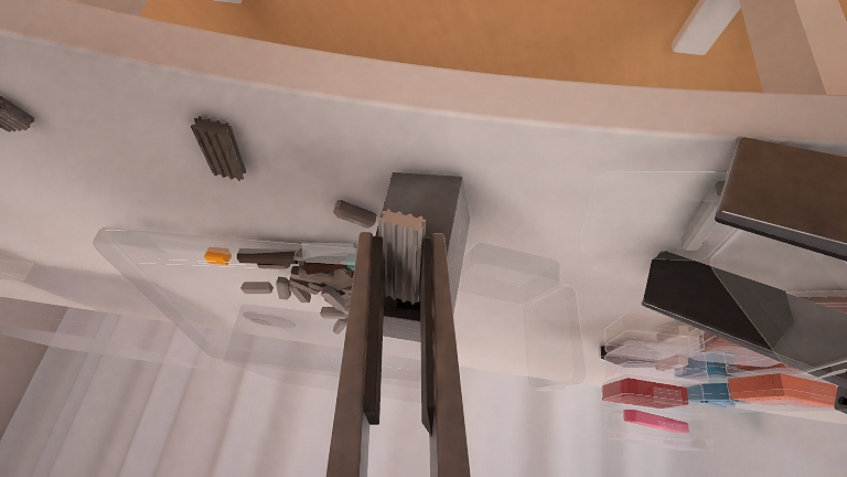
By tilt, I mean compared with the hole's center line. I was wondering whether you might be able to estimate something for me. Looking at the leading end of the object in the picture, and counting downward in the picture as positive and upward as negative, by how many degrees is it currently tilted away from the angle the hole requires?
+20°

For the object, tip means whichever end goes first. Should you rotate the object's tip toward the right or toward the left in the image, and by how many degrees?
Toward the right, 12°

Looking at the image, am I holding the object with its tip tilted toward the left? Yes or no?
Yes

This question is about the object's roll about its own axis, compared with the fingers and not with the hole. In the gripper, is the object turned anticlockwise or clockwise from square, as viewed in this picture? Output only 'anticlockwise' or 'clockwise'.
clockwise

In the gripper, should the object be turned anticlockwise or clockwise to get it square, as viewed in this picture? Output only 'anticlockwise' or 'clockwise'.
anticlockwise

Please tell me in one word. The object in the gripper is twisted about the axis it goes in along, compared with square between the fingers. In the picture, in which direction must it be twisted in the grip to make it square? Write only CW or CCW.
CCW
